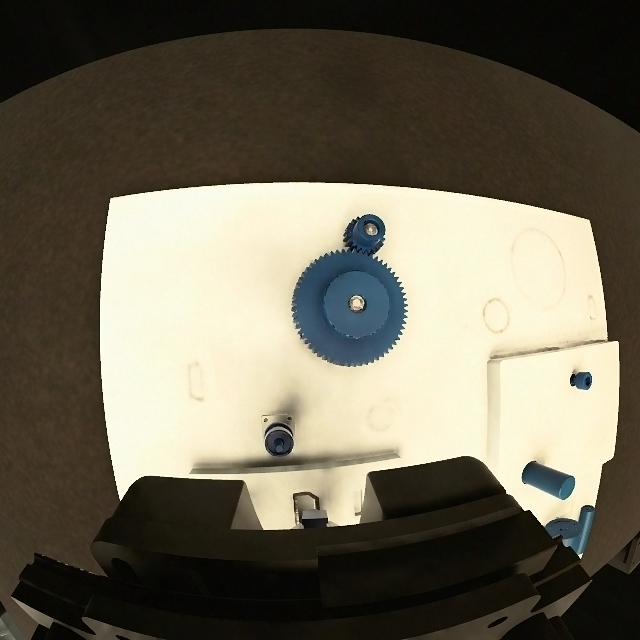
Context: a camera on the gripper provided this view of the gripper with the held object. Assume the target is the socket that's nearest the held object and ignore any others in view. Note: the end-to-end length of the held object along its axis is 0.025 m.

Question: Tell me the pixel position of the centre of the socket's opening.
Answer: (306, 509)
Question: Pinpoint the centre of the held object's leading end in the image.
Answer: (315, 523)
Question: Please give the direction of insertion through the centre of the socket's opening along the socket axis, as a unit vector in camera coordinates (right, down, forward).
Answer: [-0.14, 0.09, 0.99]
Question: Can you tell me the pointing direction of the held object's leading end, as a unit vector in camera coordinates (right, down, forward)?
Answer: [-0.03, 0.33, 0.94]
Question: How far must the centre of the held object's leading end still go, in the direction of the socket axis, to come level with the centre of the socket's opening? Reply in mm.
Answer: 8 mm
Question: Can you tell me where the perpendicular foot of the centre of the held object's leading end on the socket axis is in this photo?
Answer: (308, 516)
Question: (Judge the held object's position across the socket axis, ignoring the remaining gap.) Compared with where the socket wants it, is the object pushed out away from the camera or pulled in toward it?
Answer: Pushed out
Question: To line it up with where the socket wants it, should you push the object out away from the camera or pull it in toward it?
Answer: Pull in
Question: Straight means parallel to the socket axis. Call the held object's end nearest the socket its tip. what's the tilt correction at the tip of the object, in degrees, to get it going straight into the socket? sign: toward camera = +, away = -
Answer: +14.8°
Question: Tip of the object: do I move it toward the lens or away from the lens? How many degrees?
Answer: Toward the lens, 14.8°
